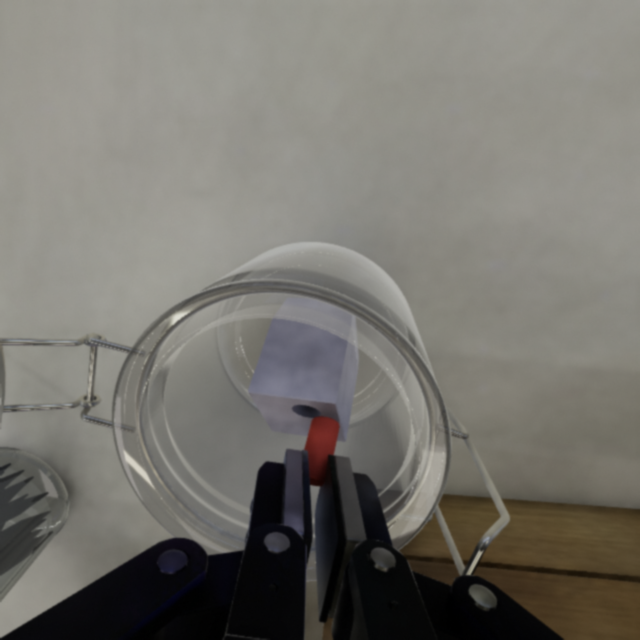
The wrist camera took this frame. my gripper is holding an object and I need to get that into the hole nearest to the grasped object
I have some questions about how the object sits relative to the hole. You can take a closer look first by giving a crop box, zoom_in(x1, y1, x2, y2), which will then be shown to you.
zoom_in(280, 370, 410, 500)
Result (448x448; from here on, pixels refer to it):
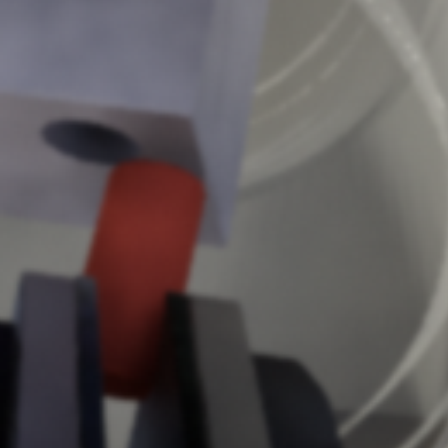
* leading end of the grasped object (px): (158, 177)
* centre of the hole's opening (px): (91, 143)
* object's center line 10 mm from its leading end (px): (137, 281)
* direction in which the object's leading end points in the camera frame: [0.21, -0.80, 0.57]
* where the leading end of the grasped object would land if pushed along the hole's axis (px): (164, 152)
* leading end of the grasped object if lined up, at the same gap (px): (85, 167)

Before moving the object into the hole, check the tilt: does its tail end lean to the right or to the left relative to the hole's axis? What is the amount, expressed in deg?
0.2 degrees left

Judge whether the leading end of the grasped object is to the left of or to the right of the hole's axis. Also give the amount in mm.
7.0 mm right

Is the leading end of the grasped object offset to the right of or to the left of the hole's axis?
right

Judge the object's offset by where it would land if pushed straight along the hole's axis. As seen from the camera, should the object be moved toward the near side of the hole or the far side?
far
